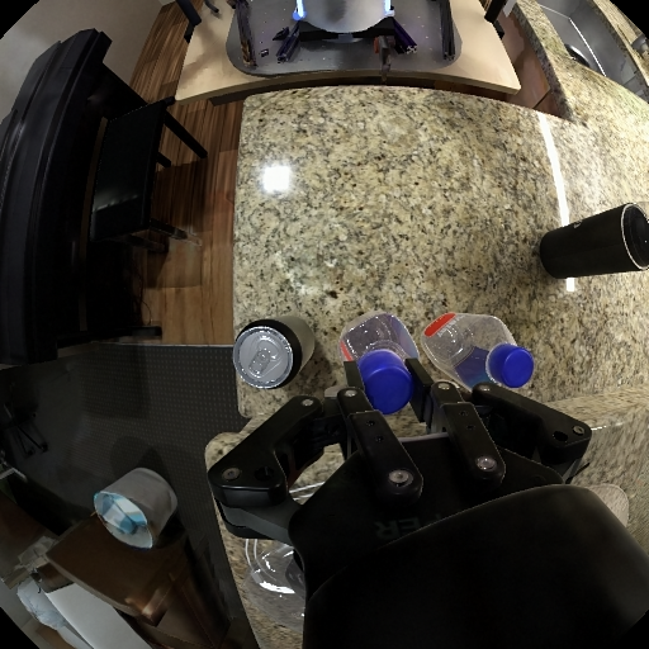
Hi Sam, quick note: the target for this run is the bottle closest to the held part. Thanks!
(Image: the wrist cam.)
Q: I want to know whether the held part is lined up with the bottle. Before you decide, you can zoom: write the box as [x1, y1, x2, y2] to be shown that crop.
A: [300, 300, 430, 430]
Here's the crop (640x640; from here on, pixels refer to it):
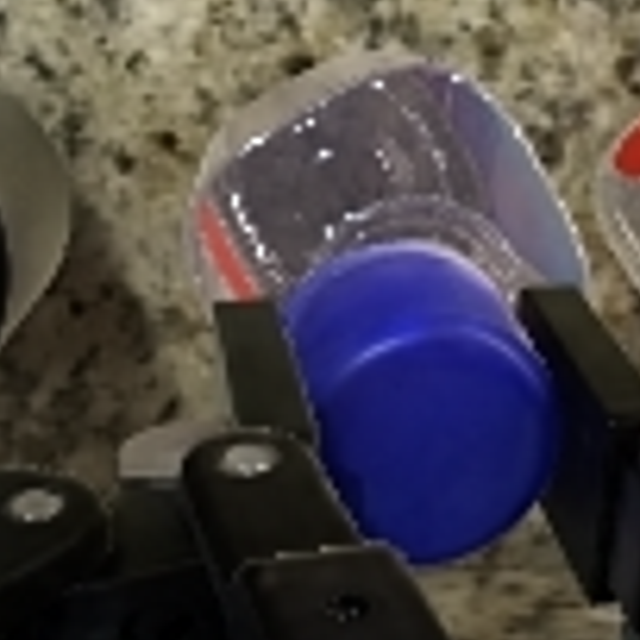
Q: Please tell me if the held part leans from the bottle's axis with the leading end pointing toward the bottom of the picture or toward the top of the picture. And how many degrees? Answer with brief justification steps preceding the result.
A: Leading end at [390, 363]
20 mm back along its center line: [423, 442]
If it were straight, that would be at [408, 407]
The difference has a component of 36.2 px toward the bottom of the picture
At about 9.19 px/mm, that's 36.2 / 9.19 = 3.9 mm
Its back end leans asin(3.9 / 20) = 11° that way, so its leading end points toward the top of the picture
=> up, 11 degrees
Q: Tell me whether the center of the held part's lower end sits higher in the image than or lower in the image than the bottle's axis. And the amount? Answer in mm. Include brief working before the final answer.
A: Leading end at [390, 363], bottle at [430, 336]
Gap along the axis ≈ 21.5 mm
Pushed straight on, it lands at [374, 326]
Its miss has a component of 10.1 px toward the top of the picture
Scale that way ≈ 7.42 px/mm
Offset = 10.1 / 7.42 = 1.4 mm
=> higher, 1.4 mm
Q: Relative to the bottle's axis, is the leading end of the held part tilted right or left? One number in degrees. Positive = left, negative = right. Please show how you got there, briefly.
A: Leading end at [390, 363]
20 mm back along its center line: [423, 442]
If it were straight, that would be at [408, 407]
The difference has a component of 16.8 px right
At about 9.46 px/mm, that's 16.8 / 9.46 = 1.8 mm
Its back end leans asin(1.8 / 20) = 5° that way, so its leading end points left
=> +5
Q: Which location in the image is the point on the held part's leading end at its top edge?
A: [398, 240]
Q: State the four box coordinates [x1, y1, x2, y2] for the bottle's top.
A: [334, 242, 524, 428]
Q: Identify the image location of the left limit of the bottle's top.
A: [334, 336]
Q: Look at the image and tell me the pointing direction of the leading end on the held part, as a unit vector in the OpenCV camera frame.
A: [-0.01, -0.26, 0.97]
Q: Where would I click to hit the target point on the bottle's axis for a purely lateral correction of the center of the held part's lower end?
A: [452, 374]
